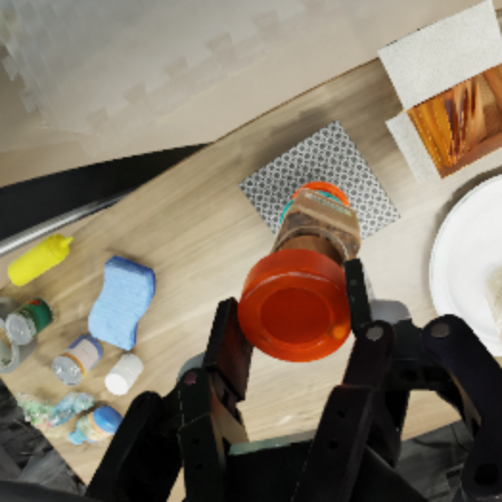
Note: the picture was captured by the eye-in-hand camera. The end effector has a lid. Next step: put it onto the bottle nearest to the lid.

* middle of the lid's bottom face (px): [298, 297]
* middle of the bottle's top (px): [309, 270]
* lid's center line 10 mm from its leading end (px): [296, 311]
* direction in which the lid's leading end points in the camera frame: [0.12, -0.56, 0.82]
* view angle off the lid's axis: 32.5°
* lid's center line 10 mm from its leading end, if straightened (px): [295, 307]
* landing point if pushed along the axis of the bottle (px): [304, 269]
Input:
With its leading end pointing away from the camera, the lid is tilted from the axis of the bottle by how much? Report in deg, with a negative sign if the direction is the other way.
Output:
-9.9
